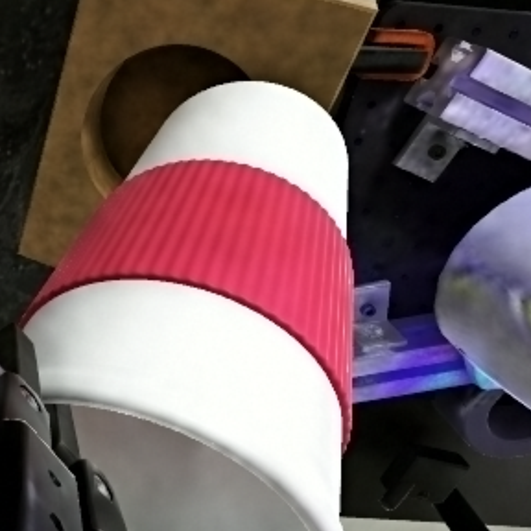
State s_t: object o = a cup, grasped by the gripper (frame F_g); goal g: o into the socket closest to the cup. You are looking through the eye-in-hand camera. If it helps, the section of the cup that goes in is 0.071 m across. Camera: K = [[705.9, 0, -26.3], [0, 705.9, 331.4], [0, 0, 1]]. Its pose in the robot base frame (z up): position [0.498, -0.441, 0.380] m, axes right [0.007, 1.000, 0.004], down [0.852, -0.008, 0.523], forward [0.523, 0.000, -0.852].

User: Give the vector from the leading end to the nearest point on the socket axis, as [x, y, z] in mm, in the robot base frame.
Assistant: [-0.9, -27.9, -12.6]
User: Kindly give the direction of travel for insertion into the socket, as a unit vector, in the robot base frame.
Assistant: [0.00, 0.41, -0.91]
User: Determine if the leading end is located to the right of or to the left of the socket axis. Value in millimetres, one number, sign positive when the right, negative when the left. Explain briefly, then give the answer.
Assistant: Leading end at [244, 167], socket at [170, 141]
Gap along the axis ≈ 18.4 mm
Pushed straight in, it lands at [249, 153]
Its miss has a component of 75.5 px to the right
Scale that way ≈ 2.58 px/mm
Offset = 75.5 / 2.58 = 29.3 mm
Answer: 29.3
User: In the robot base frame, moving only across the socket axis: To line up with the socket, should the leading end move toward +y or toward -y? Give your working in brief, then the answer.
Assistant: Move to the right ≈ -29.3 mm, along [0.32, 0.86, 0.39]
Move away from the viewer ≈ 8.9 mm, along [0.95, -0.29, -0.13]
y: -29.3 × 0.86 + 8.9 × -0.29 = -27.8 mm
Answer: -y
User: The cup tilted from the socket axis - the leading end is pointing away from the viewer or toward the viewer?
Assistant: Toward
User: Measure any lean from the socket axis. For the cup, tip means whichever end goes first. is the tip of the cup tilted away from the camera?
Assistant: no
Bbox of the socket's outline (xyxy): [81, 44, 268, 227]
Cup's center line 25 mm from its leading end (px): [231, 204]
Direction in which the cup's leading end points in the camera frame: [0.42, -0.66, 0.63]
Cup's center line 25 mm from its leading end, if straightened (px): [236, 189]
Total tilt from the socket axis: 13°
